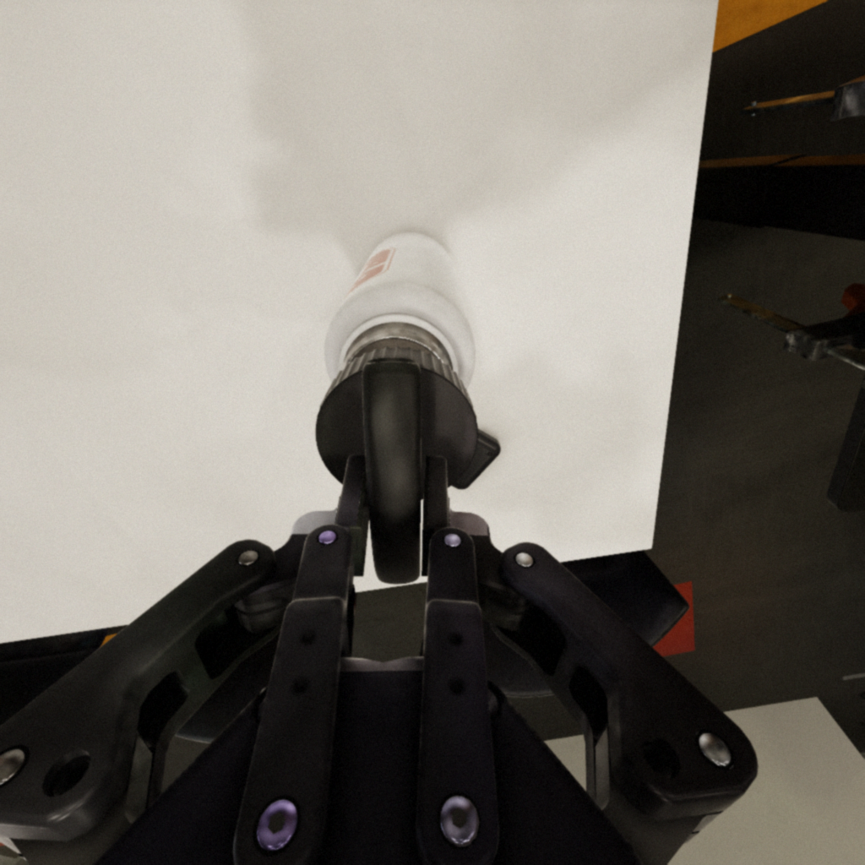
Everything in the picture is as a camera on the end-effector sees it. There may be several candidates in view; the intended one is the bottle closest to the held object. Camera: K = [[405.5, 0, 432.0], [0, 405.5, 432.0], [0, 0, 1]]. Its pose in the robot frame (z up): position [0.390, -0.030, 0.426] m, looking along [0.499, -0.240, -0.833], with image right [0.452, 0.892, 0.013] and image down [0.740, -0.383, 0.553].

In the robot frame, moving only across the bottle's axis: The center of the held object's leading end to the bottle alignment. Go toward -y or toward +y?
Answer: -y
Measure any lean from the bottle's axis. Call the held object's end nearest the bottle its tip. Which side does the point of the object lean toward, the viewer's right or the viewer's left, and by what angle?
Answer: The viewer's left, 2°
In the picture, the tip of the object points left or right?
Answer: left
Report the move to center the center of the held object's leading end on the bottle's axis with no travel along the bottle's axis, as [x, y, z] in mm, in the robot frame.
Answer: [-1.8, -2.2, 0.0]
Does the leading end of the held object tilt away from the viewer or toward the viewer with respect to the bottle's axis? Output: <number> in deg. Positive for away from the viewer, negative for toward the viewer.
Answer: 3
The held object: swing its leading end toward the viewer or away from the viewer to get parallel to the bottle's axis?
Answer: toward
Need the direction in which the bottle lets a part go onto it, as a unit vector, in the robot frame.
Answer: [0.00, 0.00, -1.00]
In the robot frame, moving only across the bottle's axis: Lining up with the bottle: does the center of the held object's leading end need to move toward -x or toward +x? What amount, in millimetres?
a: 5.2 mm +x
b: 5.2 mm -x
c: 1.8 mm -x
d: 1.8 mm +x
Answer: c
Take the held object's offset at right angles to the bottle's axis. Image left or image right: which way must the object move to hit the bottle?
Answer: Image left
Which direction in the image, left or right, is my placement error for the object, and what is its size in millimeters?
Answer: Right, 2.8 mm
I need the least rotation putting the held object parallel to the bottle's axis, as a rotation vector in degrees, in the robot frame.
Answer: [3, 2, 0]
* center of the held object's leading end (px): x=398, y=416
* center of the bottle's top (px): x=396, y=388
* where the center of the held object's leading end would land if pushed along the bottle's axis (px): x=401, y=389
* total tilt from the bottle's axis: 4 degrees
